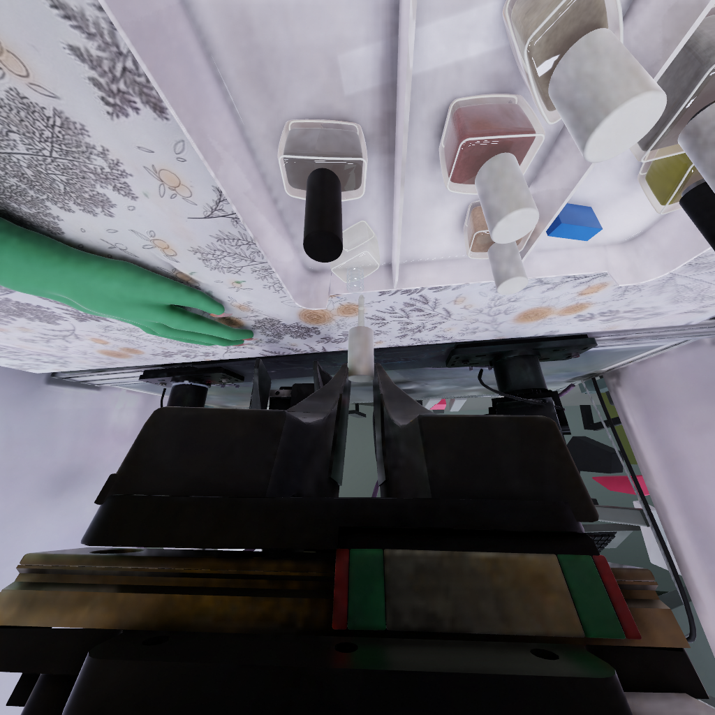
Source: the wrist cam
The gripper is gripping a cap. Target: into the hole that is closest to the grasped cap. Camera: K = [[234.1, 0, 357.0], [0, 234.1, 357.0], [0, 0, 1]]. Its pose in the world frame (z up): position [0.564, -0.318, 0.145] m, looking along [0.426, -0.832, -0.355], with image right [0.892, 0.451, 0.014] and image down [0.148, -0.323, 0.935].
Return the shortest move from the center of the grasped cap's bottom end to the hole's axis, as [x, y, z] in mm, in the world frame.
[-4.8, 0.9, 0.0]
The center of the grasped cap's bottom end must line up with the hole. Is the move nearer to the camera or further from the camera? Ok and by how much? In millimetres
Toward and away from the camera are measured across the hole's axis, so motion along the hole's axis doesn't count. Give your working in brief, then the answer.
Leading end at [361, 295], hole at [355, 289]
Gap along the axis ≈ 2.8 mm
Pushed straight in, it lands at [361, 292]
Its miss has a component of 2.9 px further from the camera
Scale that way ≈ 0.94 px/mm
Offset = 2.9 / 0.94 = 3.1 mm
Answer: nearer, 3.1 mm
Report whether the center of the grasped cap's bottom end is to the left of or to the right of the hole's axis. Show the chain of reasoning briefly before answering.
Leading end at [361, 295], hole at [355, 289]
Gap along the axis ≈ 2.8 mm
Pushed straight in, it lands at [361, 292]
Its miss has a component of 5.8 px to the right
Scale that way ≈ 1.52 px/mm
Offset = 5.8 / 1.52 = 3.8 mm
Answer: right
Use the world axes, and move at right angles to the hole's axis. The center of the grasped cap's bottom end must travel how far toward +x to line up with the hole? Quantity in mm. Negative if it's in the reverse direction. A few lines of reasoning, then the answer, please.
Move to the right ≈ -3.8 mm, along [0.89, 0.46, 0.00]
Move further from the camera ≈ -3.1 mm, along [0.46, -0.89, 0.00]
x: -3.8 × 0.89 + -3.1 × 0.46 = -4.8 mm
Answer: -4.8
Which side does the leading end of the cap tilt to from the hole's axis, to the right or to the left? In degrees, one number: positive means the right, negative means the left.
2
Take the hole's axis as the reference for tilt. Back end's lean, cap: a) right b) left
b
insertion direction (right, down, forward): [-0.01, -0.93, 0.35]
